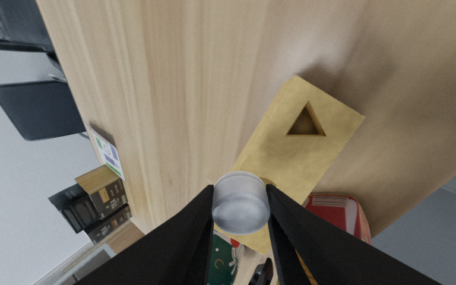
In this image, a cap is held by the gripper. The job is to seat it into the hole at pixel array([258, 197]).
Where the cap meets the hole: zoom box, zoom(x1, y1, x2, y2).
zoom(140, 110, 290, 260)
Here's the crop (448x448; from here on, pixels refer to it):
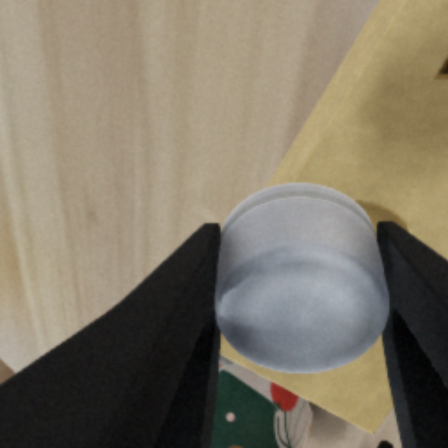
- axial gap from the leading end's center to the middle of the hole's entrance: 32 mm
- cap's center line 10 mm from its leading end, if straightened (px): (299, 277)
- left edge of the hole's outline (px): (288, 272)
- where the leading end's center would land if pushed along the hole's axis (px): (293, 188)
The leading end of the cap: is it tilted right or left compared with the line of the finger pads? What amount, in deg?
0°
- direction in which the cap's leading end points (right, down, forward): [0.02, -0.40, 0.92]
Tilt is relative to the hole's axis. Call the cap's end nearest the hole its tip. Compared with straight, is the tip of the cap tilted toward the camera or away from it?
The tip is tilted 13° toward the camera.
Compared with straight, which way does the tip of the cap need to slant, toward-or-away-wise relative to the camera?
Away from the camera
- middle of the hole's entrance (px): (353, 262)
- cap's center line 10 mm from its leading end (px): (300, 288)
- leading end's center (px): (297, 248)
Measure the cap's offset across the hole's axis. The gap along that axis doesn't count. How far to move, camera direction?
23 mm away from the camera.
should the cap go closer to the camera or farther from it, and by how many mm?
farther from the camera, 23 mm
